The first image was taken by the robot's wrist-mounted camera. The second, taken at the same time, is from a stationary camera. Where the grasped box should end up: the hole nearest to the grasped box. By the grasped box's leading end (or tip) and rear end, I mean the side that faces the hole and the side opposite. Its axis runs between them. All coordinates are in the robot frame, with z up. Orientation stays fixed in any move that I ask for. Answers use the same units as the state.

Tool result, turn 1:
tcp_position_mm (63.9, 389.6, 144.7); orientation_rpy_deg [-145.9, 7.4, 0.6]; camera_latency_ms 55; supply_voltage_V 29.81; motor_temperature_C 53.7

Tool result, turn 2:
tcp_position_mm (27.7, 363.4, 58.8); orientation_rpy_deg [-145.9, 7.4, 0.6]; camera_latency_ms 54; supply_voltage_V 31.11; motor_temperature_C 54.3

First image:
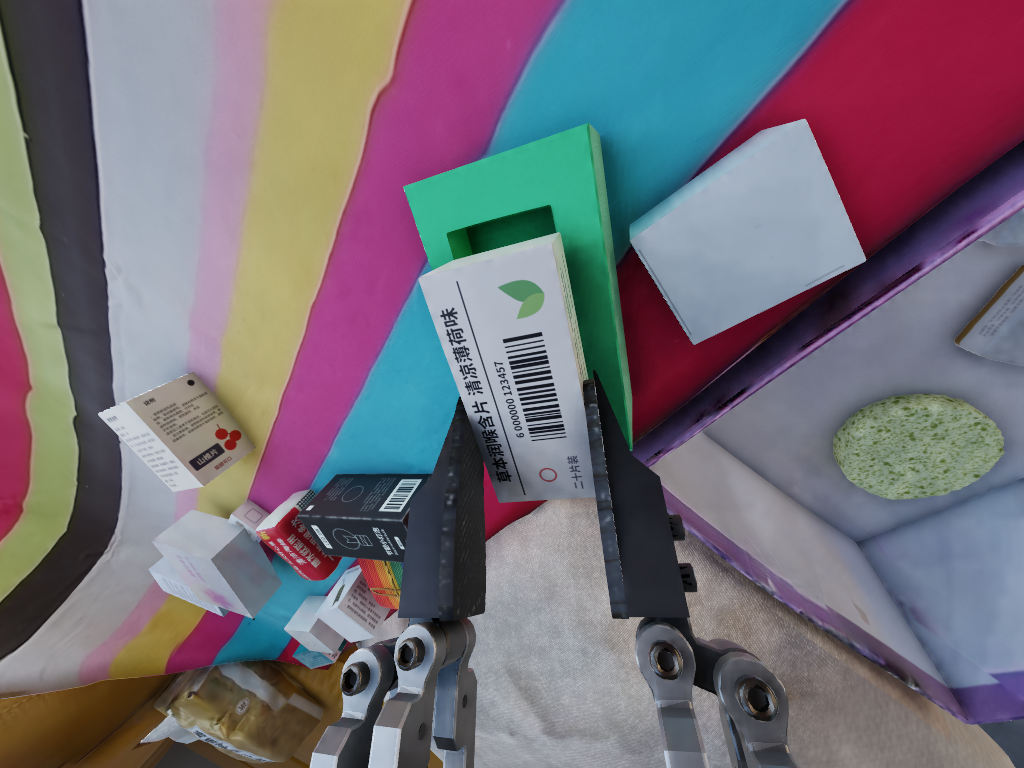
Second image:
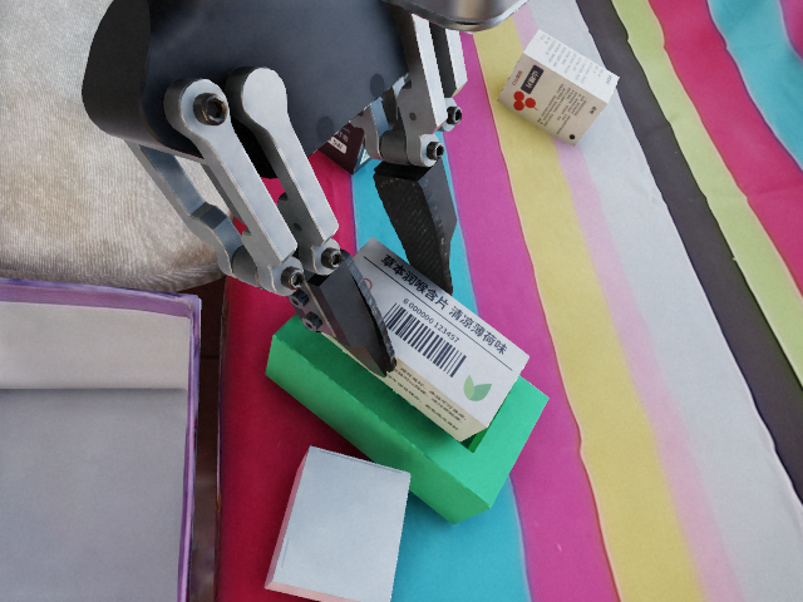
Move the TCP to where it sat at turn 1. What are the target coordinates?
(63.9, 389.6, 144.7)

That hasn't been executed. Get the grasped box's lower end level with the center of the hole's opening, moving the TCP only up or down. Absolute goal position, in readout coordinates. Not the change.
(27.7, 363.4, 52.3)

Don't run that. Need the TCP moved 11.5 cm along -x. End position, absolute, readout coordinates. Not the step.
(-87.3, 363.4, 58.8)
